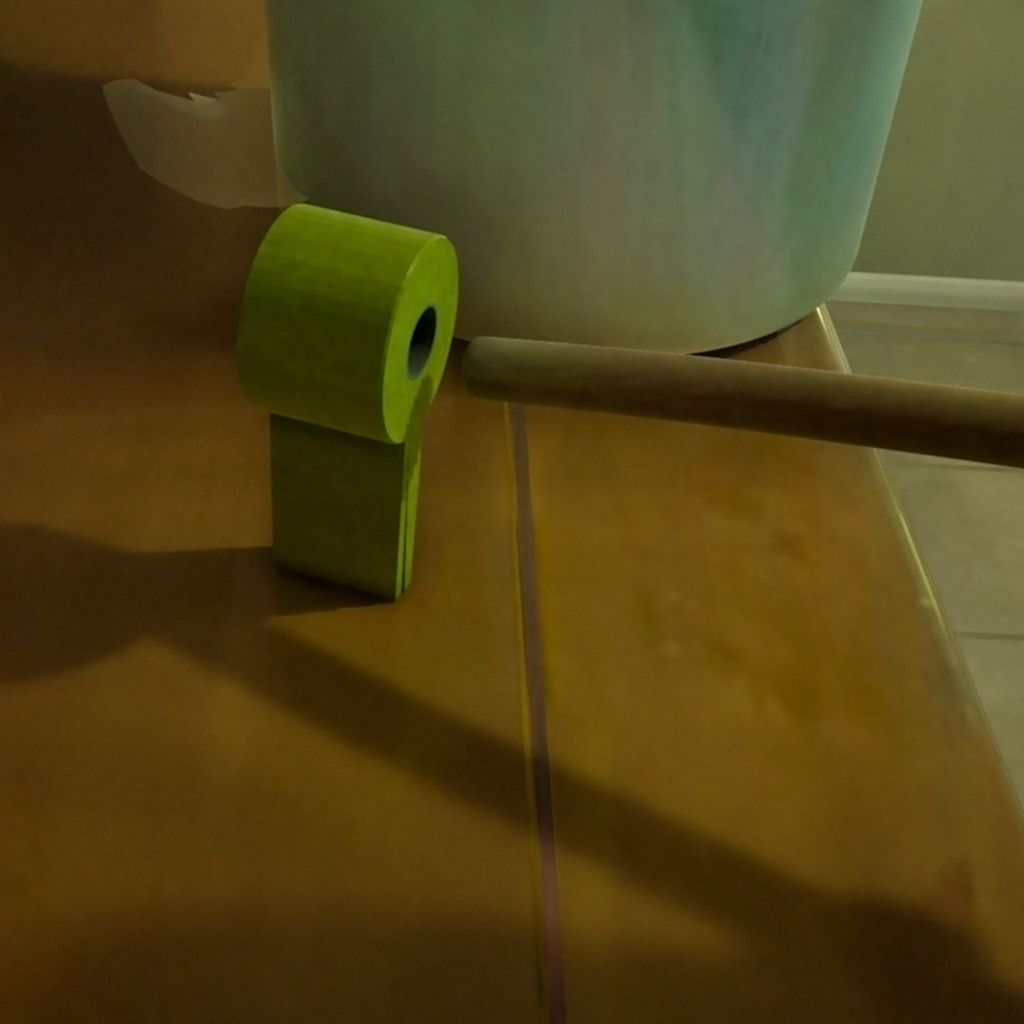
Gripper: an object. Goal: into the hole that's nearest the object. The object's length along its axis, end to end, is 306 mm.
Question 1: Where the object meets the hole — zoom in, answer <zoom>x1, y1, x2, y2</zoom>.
<zoom>330, 180, 620, 470</zoom>
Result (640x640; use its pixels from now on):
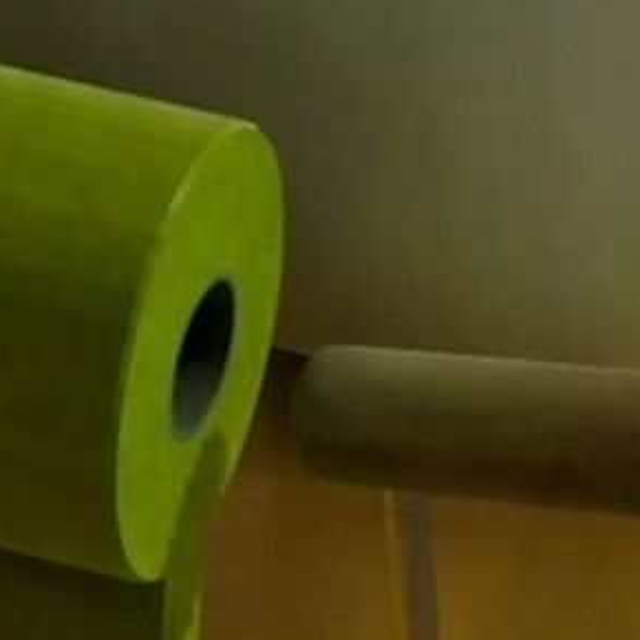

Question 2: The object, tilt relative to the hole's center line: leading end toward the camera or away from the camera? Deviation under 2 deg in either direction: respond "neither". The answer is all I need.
Away

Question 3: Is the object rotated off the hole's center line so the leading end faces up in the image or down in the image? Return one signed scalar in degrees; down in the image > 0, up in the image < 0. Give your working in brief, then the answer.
Leading end at (305, 412)
20 mm back along its center line: (535, 434)
If it were straight, that would be at (539, 469)
The difference has a component of 33.4 px up in the image
At about 12.54 px/mm, that's 33.4 / 12.54 = 2.7 mm
Its tail end leans asin(2.7 / 20) = 8° that way, so its leading end points down in the image
Answer: 8

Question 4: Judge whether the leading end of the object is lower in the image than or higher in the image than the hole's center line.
Lower

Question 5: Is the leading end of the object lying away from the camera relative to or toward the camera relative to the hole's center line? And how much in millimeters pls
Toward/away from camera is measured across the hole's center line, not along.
Away, 9.1 mm

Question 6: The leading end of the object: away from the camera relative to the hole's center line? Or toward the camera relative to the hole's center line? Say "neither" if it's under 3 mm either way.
Away
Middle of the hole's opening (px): (203, 356)
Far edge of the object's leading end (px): (331, 416)
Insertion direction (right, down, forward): [-0.95, -0.25, 0.21]
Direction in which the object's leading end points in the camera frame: [-0.92, -0.12, 0.36]
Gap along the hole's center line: 6.8 mm
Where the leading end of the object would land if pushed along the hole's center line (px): (227, 392)
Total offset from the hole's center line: 9.4 mm
